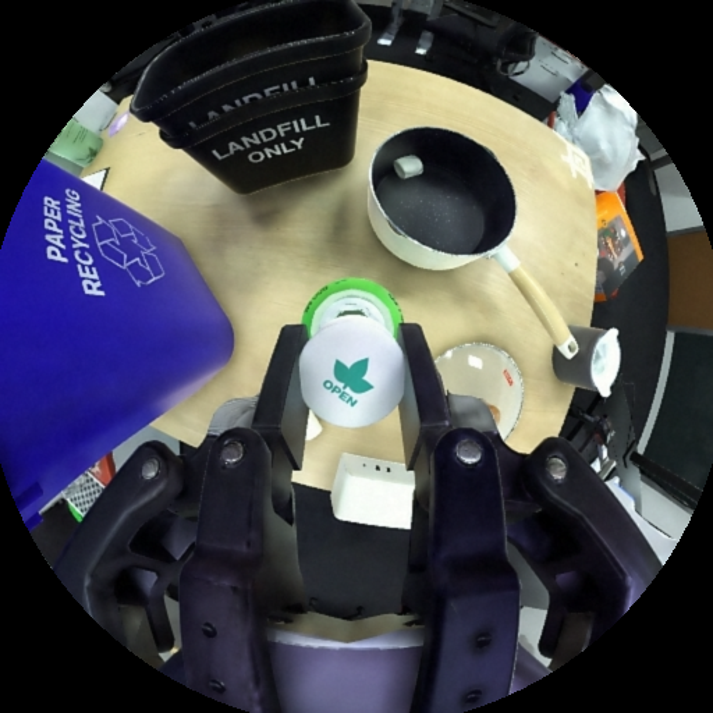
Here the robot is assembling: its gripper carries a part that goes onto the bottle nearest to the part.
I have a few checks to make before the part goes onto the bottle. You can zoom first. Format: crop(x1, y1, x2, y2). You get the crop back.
crop(230, 280, 420, 470)
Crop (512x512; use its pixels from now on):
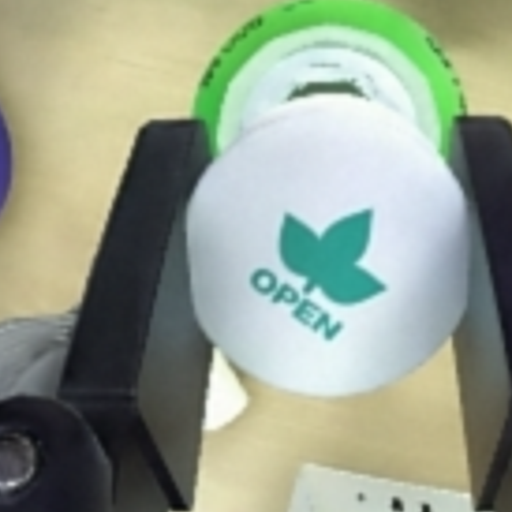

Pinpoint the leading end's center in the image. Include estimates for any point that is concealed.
(331, 213)

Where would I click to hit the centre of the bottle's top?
(327, 144)

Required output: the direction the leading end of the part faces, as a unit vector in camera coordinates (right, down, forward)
[0.01, -0.21, 0.98]

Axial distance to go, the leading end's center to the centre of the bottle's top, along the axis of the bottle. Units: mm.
Hard to tell from nearly end-on: probably 11 to 22 mm. A side view would settle it.

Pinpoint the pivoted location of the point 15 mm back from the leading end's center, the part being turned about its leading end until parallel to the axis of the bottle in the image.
(330, 235)

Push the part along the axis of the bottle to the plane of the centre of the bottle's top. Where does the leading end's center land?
(332, 195)

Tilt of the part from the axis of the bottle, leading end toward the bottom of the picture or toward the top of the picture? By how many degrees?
Up, 4.3°

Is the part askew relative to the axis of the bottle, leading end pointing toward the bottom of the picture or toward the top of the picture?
Up

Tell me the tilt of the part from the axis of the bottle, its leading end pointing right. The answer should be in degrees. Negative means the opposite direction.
+0.9

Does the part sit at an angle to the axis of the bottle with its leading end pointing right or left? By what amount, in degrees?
Right, 0.9°

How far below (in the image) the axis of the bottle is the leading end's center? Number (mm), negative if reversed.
+7.7

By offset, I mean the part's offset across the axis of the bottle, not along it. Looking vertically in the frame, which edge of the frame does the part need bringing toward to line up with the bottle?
The top edge
